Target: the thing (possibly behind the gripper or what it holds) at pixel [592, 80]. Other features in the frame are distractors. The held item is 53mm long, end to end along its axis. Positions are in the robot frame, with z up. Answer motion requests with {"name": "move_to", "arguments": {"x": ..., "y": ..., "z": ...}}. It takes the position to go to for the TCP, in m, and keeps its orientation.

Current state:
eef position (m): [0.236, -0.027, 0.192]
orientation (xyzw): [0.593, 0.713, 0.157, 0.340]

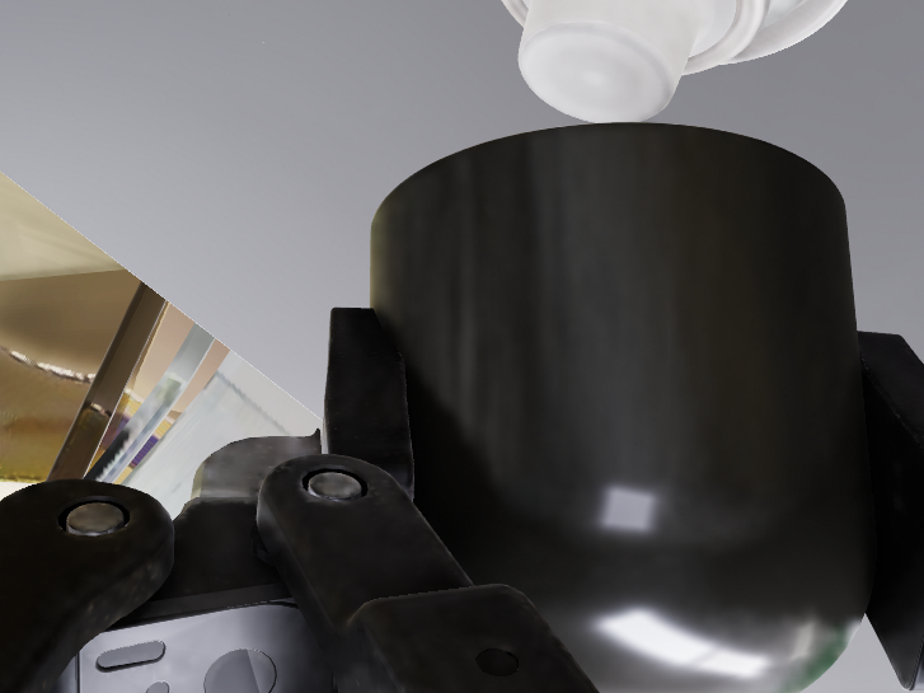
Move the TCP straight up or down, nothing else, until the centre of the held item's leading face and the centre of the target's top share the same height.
{"name": "move_to", "arguments": {"x": 0.236, "y": -0.027, "z": 0.179}}

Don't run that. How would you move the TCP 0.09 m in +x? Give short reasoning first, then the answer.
Now at [0.236, -0.027, 0.192]
Move by [0.090, 0.000, 0.000]
x: 0.236 + 0.090 = 0.326
y: -0.027 + 0.000 = -0.027
z: 0.192 + 0.000 = 0.192
Answer: {"name": "move_to", "arguments": {"x": 0.326, "y": -0.027, "z": 0.192}}
